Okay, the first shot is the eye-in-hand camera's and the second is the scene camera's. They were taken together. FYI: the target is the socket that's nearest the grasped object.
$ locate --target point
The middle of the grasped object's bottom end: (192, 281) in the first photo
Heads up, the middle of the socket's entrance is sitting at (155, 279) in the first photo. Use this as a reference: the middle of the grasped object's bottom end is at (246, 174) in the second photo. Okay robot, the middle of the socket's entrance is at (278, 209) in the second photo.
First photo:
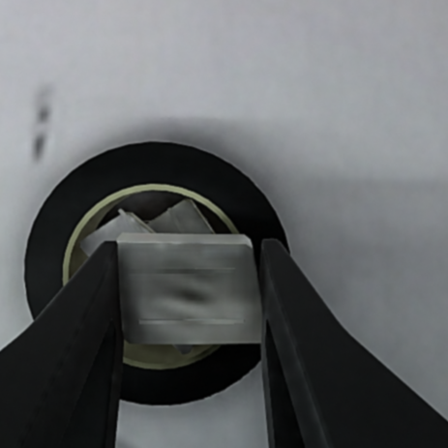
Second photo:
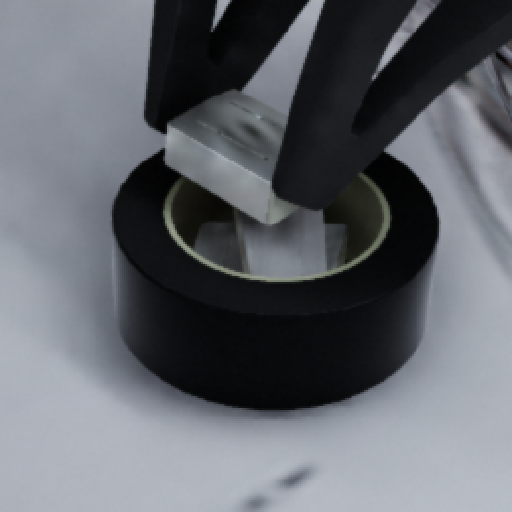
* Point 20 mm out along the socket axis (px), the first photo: (145, 298)
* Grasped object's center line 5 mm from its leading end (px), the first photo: (191, 289)
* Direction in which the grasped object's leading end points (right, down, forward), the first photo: [0.03, -0.07, 1.00]
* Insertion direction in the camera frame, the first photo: [0.02, 0.04, 1.00]
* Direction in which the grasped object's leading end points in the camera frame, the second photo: [-0.18, 0.87, 0.46]
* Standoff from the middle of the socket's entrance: 4 mm
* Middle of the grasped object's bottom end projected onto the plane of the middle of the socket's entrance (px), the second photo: (245, 192)
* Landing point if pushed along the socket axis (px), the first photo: (192, 278)

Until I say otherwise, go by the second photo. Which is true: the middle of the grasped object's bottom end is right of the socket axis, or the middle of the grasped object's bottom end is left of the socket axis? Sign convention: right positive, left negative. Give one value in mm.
-6

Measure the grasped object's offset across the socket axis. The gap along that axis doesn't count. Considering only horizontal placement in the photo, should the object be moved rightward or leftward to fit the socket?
It should be moved rightward.

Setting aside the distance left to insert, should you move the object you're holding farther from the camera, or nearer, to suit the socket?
Nearer

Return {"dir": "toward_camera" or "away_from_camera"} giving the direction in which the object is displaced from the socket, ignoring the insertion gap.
{"dir": "away_from_camera"}

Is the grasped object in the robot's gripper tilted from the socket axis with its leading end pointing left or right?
Left

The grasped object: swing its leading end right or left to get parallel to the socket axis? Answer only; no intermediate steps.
Right

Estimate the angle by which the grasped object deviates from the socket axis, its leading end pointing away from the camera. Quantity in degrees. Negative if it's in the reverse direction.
-5
